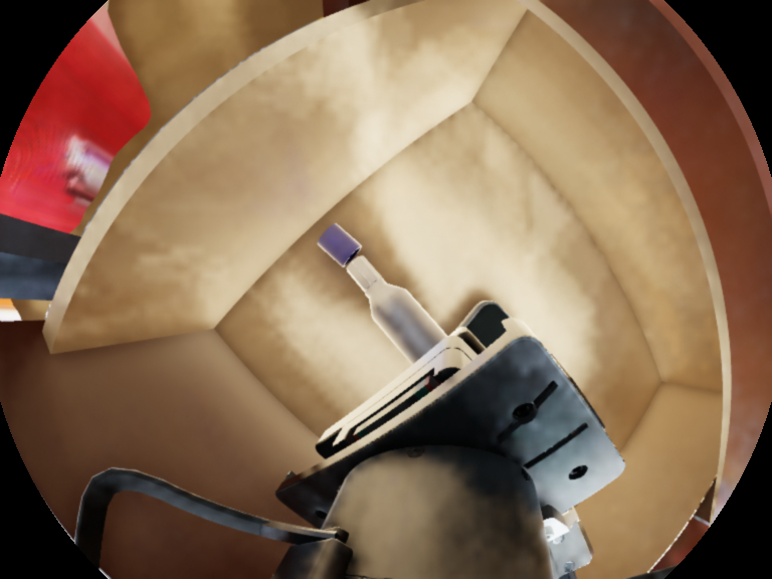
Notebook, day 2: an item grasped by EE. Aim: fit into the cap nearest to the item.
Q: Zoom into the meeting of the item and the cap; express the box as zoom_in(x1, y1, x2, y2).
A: zoom_in(300, 230, 410, 340)
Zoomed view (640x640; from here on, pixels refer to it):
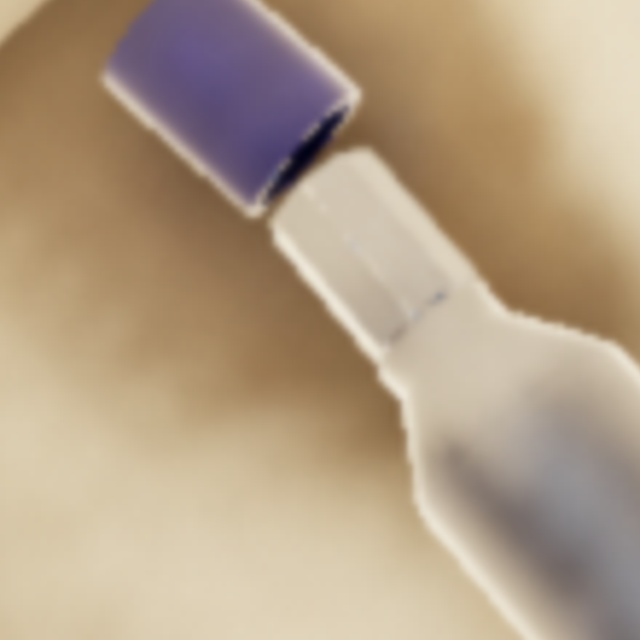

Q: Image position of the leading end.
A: (321,194)

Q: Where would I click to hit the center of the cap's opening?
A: (305,153)

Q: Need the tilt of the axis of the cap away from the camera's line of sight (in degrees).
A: 83°

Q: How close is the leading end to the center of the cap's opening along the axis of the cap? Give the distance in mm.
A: 5 mm

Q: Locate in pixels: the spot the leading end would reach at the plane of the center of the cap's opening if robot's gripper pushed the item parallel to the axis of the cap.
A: (287,164)

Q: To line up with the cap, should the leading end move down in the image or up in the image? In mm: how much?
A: up, 2 mm

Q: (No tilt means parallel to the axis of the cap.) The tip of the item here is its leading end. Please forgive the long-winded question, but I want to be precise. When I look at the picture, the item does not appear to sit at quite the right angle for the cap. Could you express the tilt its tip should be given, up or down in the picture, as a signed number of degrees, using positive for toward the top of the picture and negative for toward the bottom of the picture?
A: -7°

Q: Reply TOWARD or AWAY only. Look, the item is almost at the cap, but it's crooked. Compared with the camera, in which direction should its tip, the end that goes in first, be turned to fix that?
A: TOWARD

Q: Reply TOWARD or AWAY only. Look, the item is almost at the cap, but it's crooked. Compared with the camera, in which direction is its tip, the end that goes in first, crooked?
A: AWAY

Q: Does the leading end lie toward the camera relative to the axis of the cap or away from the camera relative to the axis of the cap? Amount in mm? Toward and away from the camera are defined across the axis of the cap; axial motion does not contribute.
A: Can't tell exactly from this view: somewhere between 22 mm toward and 1 mm toward. I'd look again from closer, or from another side.
